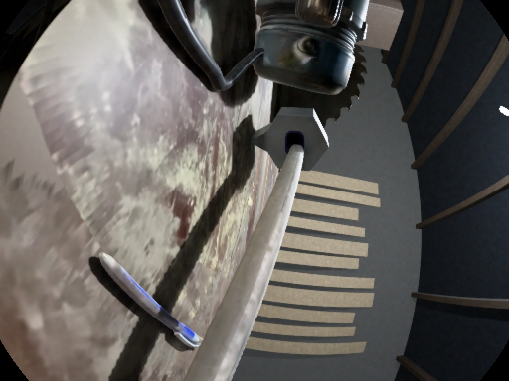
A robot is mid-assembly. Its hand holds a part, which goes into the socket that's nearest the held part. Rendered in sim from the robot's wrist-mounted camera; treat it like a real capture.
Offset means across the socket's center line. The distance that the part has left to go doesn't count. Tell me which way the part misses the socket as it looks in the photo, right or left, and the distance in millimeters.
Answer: Right, 4.7 millimeters

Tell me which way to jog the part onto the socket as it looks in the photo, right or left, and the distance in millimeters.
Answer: Left, 4.7 millimeters

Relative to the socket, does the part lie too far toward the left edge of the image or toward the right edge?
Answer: It lies too far toward the right edge.

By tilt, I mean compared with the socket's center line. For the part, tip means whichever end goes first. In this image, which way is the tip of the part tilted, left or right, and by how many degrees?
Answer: Right, 4 degrees

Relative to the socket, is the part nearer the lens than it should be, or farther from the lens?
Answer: Farther
